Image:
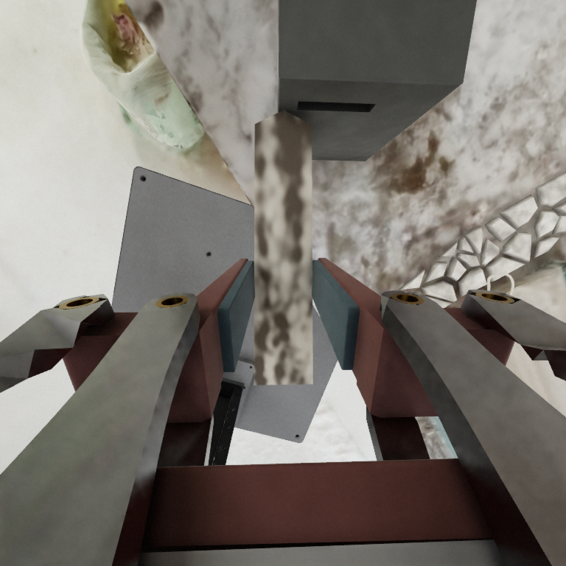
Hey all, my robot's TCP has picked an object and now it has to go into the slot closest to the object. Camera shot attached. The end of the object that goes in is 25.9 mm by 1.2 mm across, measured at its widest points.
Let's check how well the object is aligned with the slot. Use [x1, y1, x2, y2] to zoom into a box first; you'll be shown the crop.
[130, 30, 420, 320]
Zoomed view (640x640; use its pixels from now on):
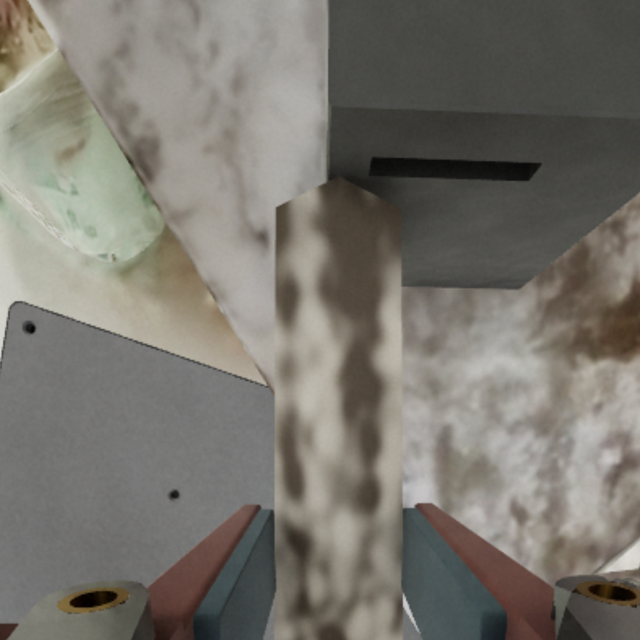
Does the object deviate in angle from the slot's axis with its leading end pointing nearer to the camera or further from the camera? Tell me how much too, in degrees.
Nearer, 5°
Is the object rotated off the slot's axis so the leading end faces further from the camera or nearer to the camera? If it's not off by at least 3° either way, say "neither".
Nearer
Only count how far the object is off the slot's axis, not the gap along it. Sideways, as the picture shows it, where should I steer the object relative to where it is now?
Further right
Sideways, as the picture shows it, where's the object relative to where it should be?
Too far left
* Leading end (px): (338,177)
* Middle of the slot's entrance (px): (453,169)
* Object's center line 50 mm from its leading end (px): (338,449)
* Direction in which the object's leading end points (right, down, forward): [0.00, -0.95, -0.30]
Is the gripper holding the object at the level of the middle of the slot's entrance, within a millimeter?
Yes
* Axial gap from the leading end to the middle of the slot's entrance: 0.2 mm
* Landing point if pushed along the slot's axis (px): (338,176)
